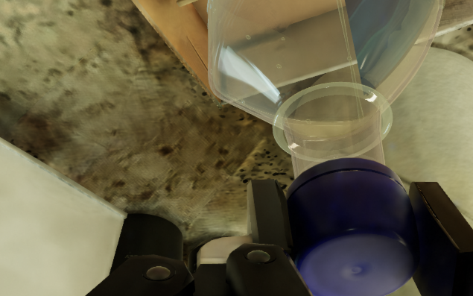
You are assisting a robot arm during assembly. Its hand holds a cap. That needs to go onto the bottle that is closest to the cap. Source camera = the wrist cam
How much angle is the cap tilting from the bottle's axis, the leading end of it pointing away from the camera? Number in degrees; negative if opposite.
+8
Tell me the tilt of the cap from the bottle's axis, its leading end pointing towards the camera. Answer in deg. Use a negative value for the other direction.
-8
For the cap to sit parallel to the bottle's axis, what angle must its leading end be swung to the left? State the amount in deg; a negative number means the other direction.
-1
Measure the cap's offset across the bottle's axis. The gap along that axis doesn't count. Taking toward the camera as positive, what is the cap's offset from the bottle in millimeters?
-0.7 mm
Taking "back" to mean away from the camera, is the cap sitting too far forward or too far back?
too far back
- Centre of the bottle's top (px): (341, 181)
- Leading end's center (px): (343, 198)
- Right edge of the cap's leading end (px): (404, 189)
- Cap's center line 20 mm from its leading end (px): (355, 263)
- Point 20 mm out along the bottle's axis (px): (351, 251)
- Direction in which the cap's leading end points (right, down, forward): [0.00, -0.68, 0.73]
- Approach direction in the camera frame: [-0.02, -0.78, 0.63]
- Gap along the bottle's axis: 4.7 mm
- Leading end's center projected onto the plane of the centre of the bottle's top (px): (340, 183)
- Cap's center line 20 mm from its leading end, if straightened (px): (354, 270)
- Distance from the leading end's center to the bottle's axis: 0.7 mm
